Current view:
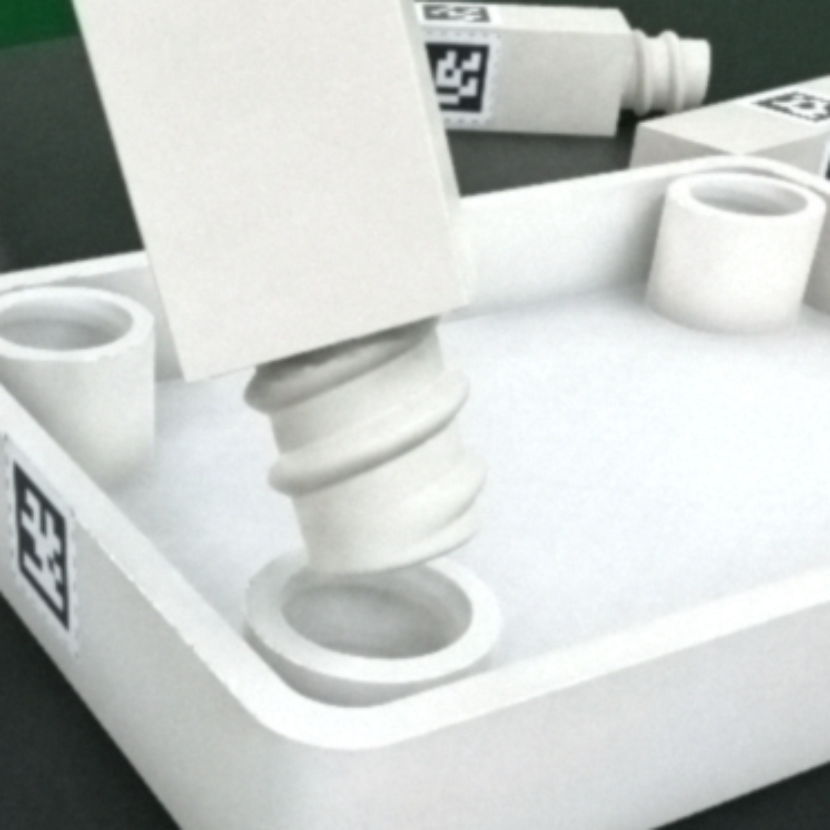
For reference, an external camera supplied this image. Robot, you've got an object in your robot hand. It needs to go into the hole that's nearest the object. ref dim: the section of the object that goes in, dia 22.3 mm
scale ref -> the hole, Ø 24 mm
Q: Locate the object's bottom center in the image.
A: [397, 551]
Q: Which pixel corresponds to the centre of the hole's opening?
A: [375, 604]
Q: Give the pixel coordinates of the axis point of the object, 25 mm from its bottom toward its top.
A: [341, 336]
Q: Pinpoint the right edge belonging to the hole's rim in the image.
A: [472, 614]
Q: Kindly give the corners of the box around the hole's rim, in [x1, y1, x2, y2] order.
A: [279, 555, 471, 659]
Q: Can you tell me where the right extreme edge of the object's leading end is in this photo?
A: [484, 529]
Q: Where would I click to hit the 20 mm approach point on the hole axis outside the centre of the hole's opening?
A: [390, 463]
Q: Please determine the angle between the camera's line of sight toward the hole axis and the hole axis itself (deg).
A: 57
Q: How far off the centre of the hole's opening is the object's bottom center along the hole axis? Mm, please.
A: 15.2 mm
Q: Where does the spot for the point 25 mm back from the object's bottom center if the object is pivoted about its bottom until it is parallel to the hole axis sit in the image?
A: [420, 345]
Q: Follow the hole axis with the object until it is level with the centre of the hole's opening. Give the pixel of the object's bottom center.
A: [385, 659]
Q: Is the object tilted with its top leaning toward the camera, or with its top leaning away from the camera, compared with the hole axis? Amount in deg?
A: 17° away
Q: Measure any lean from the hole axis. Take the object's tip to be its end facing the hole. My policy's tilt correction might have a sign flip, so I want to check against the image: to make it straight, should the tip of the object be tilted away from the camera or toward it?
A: The tip should be tilted away from the camera.
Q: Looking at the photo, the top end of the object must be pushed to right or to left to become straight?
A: right
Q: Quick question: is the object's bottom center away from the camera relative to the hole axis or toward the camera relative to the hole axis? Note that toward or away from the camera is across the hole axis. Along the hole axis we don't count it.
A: toward
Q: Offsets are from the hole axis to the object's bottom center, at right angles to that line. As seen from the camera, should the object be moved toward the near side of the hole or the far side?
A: far
